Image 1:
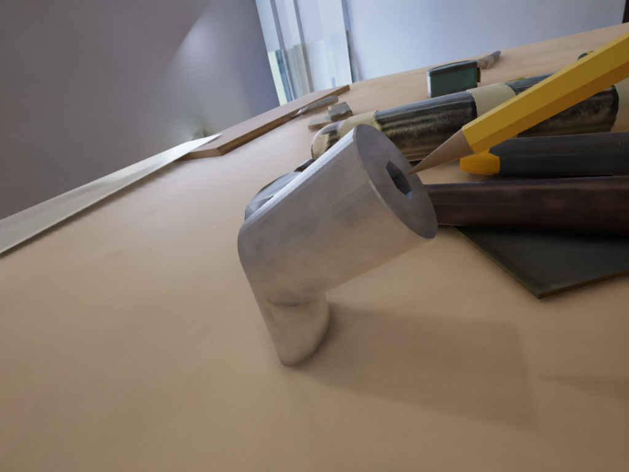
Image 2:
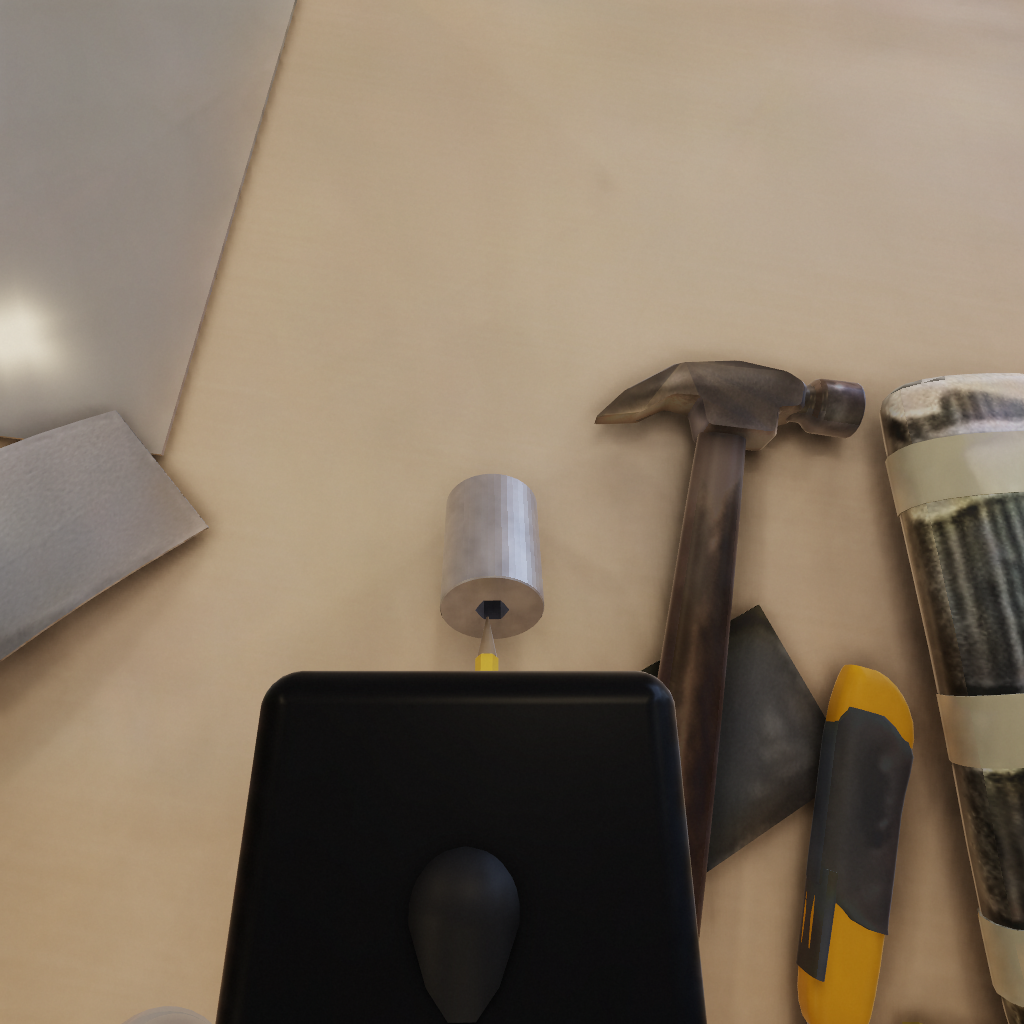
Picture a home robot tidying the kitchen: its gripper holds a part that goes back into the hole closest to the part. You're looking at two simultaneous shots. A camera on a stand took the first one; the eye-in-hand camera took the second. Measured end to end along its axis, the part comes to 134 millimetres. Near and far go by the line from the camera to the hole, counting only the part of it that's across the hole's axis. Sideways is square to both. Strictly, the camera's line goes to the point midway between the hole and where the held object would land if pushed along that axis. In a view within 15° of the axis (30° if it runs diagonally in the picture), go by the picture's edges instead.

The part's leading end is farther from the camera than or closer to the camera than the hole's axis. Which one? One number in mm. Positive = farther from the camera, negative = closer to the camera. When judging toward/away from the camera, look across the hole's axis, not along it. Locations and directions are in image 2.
-0.4
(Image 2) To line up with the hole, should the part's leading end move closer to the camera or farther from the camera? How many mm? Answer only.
Farther, 0.4 mm
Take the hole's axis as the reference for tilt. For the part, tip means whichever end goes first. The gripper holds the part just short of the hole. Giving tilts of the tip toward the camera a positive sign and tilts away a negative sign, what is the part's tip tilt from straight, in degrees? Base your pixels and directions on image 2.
+5°
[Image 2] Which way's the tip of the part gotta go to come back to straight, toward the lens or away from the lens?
Away
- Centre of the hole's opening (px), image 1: [399, 179]
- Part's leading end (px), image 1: [408, 173]
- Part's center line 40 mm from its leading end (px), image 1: [591, 74]
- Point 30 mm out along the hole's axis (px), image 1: [511, 105]
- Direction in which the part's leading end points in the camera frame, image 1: [-0.74, 0.38, 0.56]
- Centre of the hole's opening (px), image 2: [492, 610]
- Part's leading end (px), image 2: [487, 617]
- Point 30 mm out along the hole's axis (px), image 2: [492, 684]
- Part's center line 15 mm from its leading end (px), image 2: [486, 655]
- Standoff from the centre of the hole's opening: 3.4 mm
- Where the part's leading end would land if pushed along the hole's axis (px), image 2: [487, 609]
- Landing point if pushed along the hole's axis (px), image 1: [398, 180]
